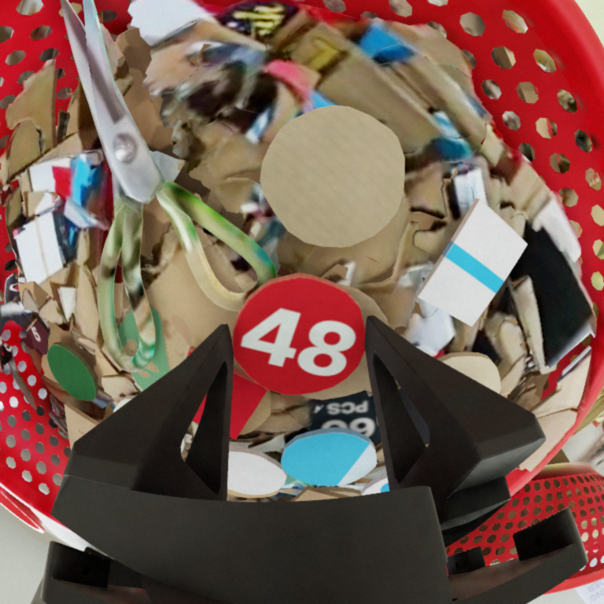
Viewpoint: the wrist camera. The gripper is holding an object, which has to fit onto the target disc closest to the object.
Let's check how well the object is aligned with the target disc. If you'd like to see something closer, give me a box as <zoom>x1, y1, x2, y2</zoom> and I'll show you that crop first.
<zoom>110, 100, 470, 460</zoom>
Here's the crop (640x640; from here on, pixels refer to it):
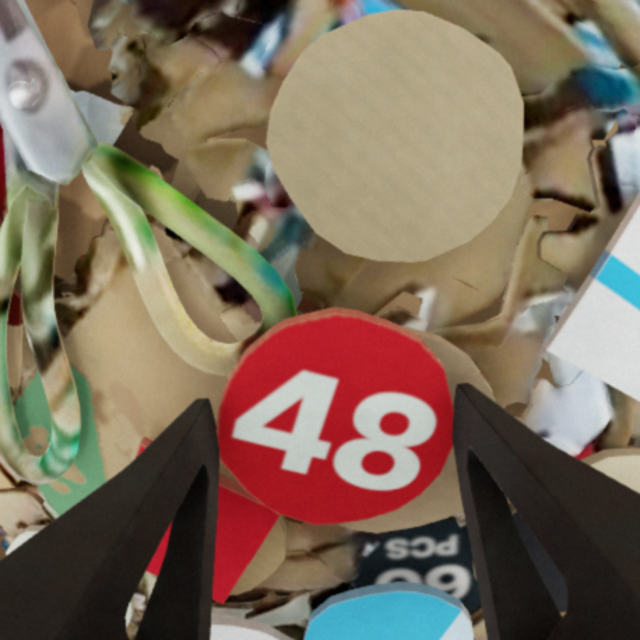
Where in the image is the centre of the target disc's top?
(387, 443)
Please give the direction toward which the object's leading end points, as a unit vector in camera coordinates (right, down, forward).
[-0.05, -0.42, 0.91]
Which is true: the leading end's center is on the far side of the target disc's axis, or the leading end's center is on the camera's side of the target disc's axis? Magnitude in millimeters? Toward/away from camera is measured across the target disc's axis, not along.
8.5 mm to the camera's side
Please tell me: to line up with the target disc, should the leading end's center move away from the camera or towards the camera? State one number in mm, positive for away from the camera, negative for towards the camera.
8.5
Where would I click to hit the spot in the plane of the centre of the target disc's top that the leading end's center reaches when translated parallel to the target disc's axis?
(336, 411)
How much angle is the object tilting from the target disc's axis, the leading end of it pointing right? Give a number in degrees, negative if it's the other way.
-6
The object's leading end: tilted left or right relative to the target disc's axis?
Left
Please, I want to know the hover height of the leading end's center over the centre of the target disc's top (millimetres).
5.9
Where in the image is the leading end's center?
(334, 424)
